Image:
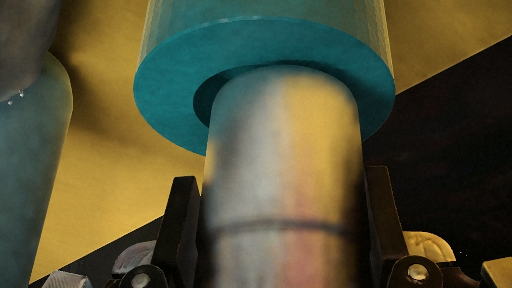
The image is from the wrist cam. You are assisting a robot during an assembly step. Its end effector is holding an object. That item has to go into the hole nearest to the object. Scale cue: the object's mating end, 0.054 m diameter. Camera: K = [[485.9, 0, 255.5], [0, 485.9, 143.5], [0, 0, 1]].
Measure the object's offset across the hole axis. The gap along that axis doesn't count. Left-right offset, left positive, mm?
-8 mm
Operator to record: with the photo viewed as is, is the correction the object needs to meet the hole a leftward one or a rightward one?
Leftward
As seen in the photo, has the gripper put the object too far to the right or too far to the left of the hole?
It has put it too far to the right.
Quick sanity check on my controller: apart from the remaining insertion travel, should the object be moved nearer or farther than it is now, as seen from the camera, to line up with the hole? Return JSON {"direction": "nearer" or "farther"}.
{"direction": "farther"}
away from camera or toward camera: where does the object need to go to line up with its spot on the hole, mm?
away from camera, 7 mm
